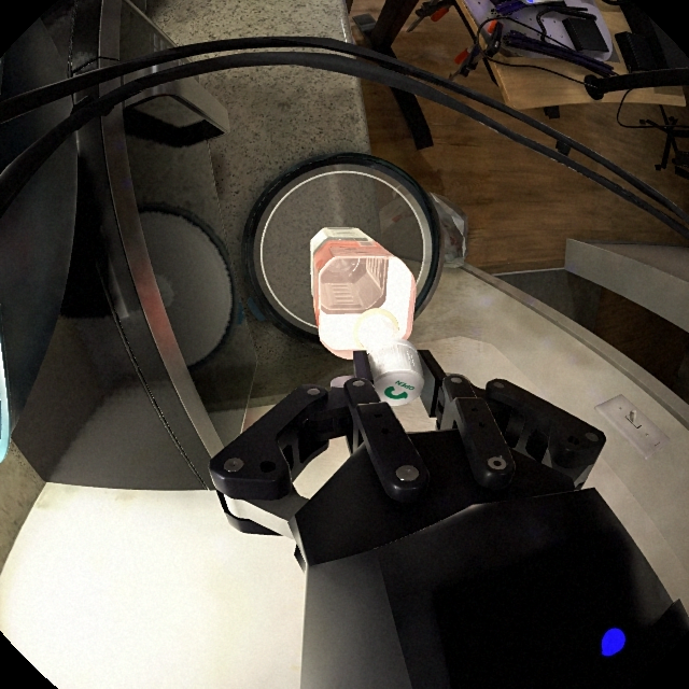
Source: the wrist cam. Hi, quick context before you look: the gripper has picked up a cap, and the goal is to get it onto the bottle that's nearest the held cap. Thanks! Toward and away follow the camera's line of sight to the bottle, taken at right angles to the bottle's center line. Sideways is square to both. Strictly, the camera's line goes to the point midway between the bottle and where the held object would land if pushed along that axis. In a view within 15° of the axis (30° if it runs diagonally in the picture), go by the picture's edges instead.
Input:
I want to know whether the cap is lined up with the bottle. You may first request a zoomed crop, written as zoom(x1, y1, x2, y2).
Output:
zoom(330, 270, 460, 400)
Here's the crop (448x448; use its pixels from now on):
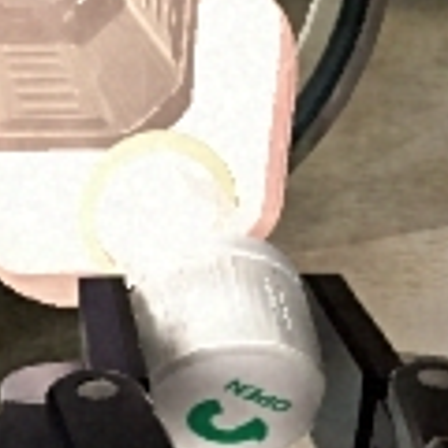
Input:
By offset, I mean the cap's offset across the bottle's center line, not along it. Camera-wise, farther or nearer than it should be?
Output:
Nearer
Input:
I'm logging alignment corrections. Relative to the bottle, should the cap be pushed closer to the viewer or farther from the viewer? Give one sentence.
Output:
It should be pushed farther from the viewer.
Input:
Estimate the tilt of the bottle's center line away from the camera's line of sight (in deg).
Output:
31
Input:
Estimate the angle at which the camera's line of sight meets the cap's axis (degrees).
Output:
46
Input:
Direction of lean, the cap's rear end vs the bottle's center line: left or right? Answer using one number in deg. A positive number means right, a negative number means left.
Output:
-11
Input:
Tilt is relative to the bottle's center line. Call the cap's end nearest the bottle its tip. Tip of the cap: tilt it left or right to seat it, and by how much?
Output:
Left by 11°
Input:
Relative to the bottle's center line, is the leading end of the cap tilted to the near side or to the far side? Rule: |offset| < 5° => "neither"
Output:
near side
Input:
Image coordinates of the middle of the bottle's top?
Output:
[184, 259]
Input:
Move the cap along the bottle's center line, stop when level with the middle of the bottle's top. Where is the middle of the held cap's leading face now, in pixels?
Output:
[178, 245]
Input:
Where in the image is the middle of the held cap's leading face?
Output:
[205, 301]
